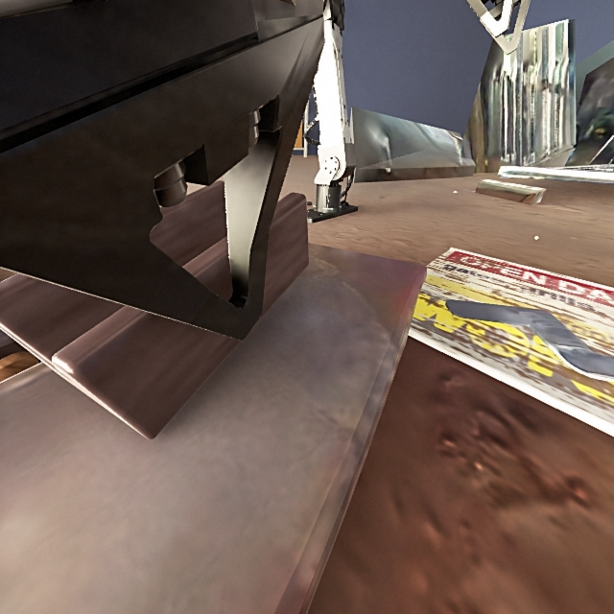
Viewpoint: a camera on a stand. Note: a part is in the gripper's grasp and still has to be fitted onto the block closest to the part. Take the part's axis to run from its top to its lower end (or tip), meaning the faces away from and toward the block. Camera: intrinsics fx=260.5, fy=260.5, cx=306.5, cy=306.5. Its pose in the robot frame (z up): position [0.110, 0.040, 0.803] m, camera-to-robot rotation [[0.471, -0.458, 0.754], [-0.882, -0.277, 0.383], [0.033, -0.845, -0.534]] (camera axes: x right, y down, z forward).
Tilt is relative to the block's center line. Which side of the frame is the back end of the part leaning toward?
Left
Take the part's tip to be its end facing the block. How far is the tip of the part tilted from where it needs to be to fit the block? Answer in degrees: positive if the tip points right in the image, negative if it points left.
+7°
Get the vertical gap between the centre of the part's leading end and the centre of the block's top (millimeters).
11
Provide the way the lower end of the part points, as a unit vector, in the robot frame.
[0.21, 0.03, -0.98]
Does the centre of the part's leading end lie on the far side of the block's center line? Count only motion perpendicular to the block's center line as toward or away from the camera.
No
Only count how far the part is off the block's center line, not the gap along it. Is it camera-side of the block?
Yes.
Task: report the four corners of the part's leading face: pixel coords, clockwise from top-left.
(59, 375), (234, 245), (309, 265), (153, 443)
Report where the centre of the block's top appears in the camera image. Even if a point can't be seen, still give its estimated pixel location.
(269, 314)
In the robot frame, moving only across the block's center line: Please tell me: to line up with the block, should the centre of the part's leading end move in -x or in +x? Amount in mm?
25 mm +x
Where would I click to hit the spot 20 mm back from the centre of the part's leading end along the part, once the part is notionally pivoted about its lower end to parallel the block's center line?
(199, 269)
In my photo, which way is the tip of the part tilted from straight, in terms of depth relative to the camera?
Away from the camera
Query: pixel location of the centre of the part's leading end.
(208, 310)
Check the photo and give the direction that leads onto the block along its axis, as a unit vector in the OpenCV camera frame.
[-0.03, 0.84, 0.53]
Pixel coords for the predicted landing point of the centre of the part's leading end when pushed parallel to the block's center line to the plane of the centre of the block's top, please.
(212, 330)
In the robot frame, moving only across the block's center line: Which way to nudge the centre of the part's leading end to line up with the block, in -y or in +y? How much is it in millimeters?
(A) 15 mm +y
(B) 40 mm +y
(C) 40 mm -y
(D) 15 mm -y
D
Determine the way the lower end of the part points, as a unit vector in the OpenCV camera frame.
[0.04, 0.72, 0.69]
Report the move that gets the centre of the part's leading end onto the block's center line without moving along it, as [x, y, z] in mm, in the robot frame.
[25.3, -15.1, 0.0]
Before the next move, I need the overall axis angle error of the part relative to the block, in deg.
12
